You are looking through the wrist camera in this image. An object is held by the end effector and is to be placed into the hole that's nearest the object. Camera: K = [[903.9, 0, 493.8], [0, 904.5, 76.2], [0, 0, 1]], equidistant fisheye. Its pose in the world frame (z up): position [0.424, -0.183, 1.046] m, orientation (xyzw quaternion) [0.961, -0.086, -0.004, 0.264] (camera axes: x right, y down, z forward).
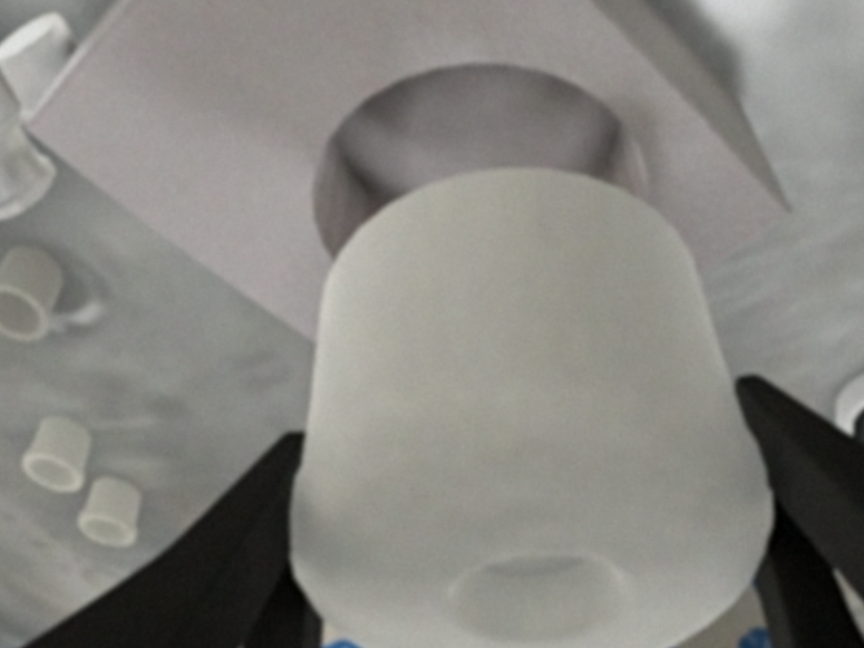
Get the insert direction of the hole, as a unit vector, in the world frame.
[0.00, 0.00, -1.00]
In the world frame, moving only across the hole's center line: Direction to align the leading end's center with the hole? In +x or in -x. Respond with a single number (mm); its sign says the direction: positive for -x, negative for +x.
4.1
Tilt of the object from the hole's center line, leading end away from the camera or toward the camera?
Away
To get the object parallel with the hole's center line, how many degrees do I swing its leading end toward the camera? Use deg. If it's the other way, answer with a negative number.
4
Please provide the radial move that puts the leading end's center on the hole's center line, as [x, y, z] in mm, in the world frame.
[-4.1, 0.4, 0.0]
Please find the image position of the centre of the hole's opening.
(480, 210)
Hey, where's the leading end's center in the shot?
(512, 326)
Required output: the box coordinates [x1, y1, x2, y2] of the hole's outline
[312, 62, 648, 326]
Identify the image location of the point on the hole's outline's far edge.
(488, 326)
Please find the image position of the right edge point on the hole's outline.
(648, 199)
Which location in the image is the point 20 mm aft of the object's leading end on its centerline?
(521, 425)
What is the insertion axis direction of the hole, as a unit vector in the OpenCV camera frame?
[-0.04, -0.51, 0.86]
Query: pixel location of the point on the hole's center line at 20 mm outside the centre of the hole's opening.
(484, 289)
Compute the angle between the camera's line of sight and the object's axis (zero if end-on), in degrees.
43
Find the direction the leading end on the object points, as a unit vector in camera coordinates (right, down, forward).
[-0.04, -0.45, 0.89]
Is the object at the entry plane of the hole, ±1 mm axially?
No
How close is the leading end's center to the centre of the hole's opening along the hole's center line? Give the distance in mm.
28.7 mm
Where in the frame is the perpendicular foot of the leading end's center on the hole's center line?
(485, 328)
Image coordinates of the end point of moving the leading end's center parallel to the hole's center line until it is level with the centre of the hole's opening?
(503, 208)
